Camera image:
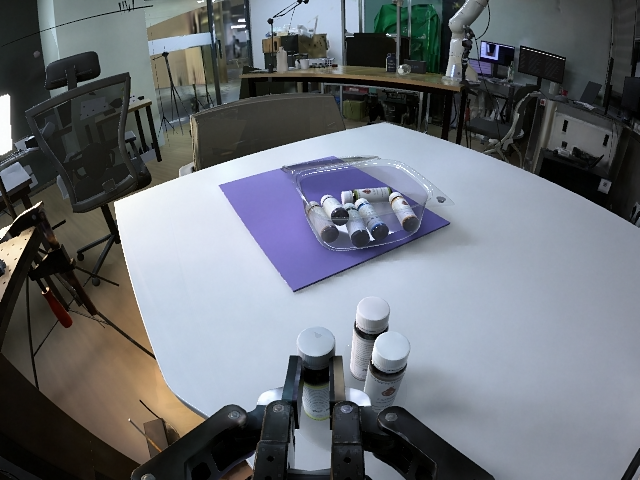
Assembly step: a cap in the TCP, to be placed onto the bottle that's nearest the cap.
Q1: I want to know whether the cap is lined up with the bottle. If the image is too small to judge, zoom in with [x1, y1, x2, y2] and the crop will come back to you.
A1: [270, 320, 370, 420]
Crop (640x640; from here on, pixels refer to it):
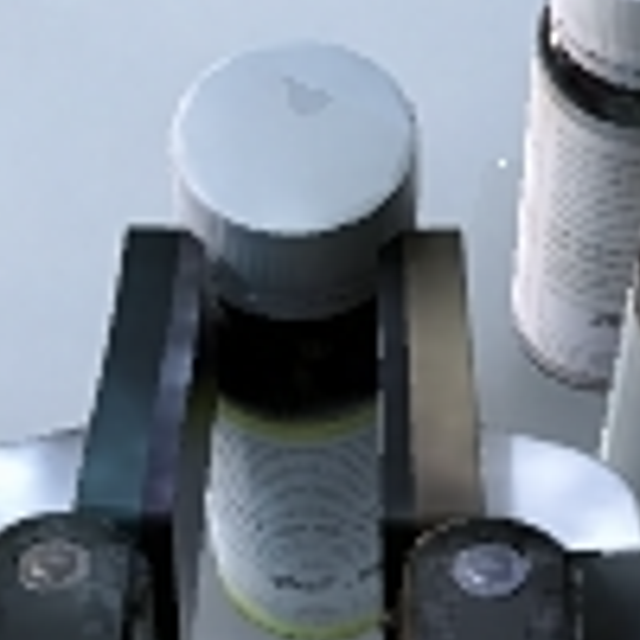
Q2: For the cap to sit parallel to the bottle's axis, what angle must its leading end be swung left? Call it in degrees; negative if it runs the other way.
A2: -1
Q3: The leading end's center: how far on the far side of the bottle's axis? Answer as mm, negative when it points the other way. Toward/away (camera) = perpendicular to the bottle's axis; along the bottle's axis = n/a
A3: 2.1
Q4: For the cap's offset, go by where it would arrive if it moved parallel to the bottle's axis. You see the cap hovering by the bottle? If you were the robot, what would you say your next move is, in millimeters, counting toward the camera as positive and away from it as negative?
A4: +2.1 mm
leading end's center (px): [297, 220]
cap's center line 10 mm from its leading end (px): [295, 157]
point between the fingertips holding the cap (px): [297, 312]
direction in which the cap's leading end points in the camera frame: [0.01, 0.81, 0.58]
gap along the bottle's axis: 2.8 mm
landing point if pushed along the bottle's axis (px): [298, 236]
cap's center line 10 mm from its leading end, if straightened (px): [293, 157]
